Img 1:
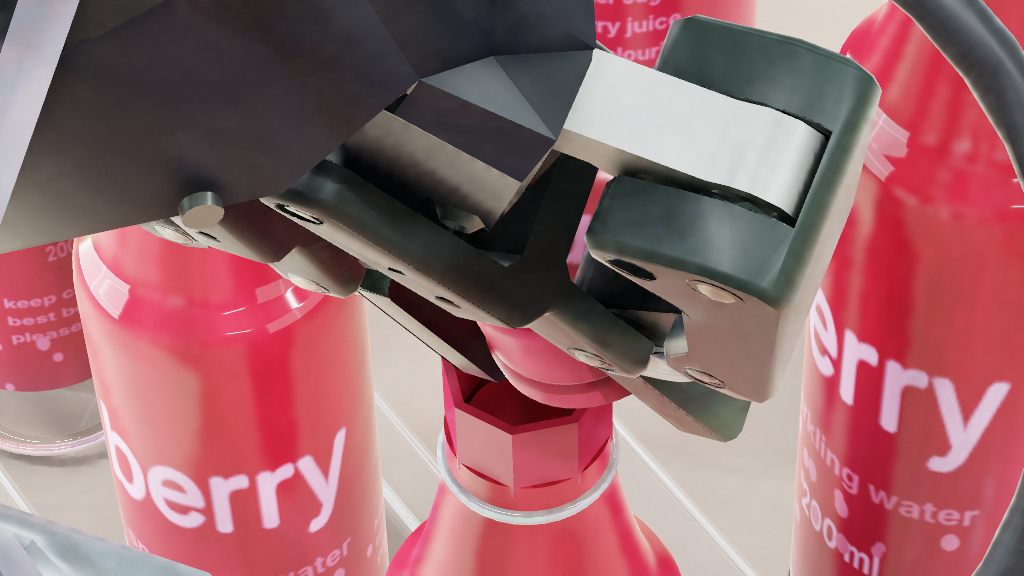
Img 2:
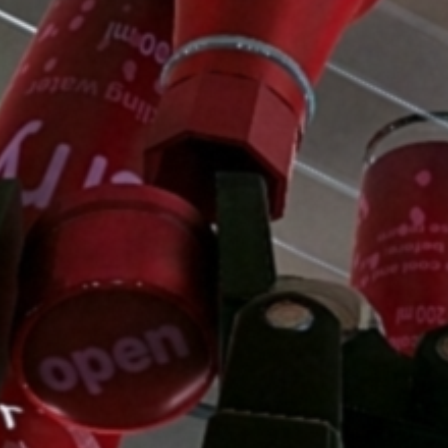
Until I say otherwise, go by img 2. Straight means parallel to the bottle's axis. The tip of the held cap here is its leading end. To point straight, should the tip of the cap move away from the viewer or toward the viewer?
toward
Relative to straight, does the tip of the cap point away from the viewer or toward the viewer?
away
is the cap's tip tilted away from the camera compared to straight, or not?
yes
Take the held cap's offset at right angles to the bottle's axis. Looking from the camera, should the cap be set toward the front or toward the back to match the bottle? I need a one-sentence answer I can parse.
It should be set toward the front.
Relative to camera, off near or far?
Far
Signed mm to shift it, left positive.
-9.8 mm
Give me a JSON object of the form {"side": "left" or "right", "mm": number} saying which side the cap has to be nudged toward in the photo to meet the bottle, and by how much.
{"side": "right", "mm": 9.8}
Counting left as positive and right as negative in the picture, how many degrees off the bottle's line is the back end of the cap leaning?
-10.4°
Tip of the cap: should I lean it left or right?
Right.
